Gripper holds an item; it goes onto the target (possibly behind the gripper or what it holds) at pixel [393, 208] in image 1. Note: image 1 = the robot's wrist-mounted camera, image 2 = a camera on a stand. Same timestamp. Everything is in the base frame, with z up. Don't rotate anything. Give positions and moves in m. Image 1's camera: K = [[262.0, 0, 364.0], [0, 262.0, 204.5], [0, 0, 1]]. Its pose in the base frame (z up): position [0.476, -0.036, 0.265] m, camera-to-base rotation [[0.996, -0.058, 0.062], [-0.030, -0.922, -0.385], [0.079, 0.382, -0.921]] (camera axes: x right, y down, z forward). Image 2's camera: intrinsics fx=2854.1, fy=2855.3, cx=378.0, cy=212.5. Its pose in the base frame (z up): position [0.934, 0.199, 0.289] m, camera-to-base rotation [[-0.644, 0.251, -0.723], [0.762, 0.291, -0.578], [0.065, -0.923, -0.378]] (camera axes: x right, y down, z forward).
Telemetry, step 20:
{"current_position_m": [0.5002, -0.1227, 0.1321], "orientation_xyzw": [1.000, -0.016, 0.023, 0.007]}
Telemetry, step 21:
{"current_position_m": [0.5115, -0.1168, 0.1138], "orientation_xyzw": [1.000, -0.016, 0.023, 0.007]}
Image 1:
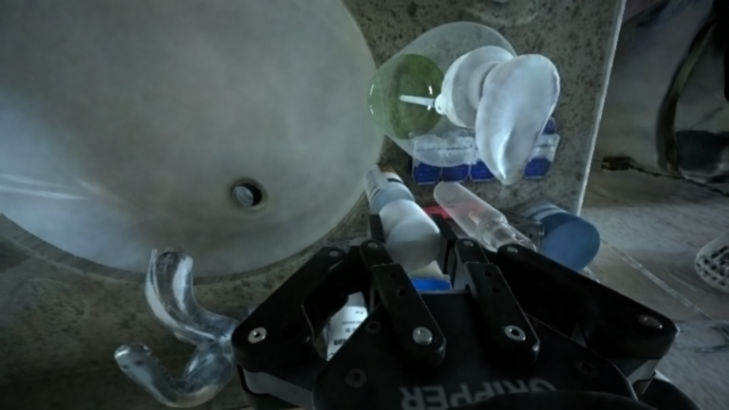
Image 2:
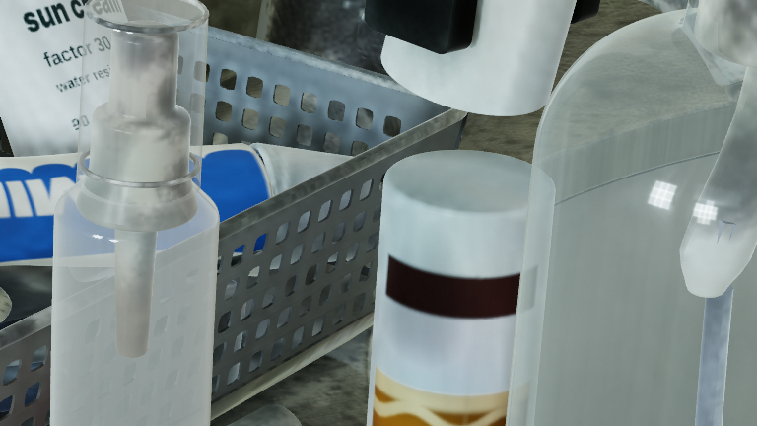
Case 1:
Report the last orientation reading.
[1.000, -0.016, 0.023, 0.007]
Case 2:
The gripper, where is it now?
[0.5115, -0.1168, 0.1138]
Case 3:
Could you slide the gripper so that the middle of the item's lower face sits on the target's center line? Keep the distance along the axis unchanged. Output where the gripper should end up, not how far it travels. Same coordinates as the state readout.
[0.5102, -0.1144, 0.1138]
